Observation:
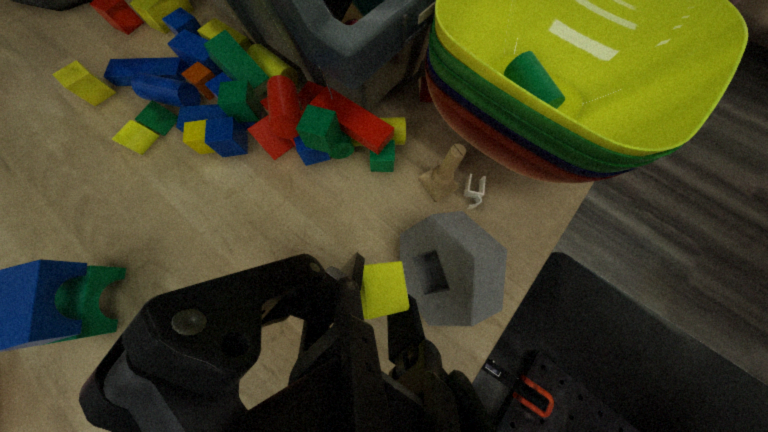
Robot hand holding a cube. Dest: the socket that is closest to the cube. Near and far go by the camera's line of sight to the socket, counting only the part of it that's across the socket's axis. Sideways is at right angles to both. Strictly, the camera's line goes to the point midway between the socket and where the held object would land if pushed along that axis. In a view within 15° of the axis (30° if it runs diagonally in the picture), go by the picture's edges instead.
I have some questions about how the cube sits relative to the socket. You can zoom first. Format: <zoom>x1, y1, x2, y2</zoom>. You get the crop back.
<zoom>320, 220, 460, 360</zoom>
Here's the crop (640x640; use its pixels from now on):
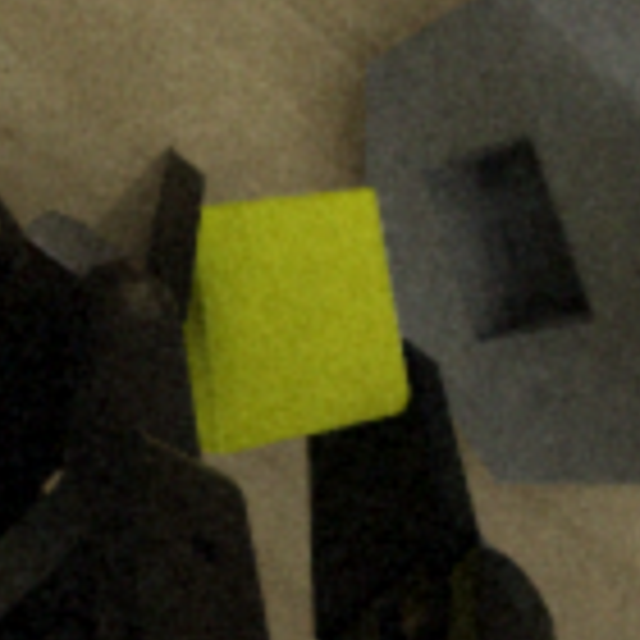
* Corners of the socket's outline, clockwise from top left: (422, 172), (527, 128), (595, 322), (476, 342)
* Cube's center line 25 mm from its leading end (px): (187, 327)
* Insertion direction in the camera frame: [0.84, -0.09, 0.53]
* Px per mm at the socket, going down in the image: 6.2
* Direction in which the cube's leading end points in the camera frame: [0.87, 0.01, 0.49]
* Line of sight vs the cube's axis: 59 degrees
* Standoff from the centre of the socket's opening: 33.2 mm
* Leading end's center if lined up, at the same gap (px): (337, 288)
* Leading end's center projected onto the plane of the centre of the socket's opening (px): (504, 252)
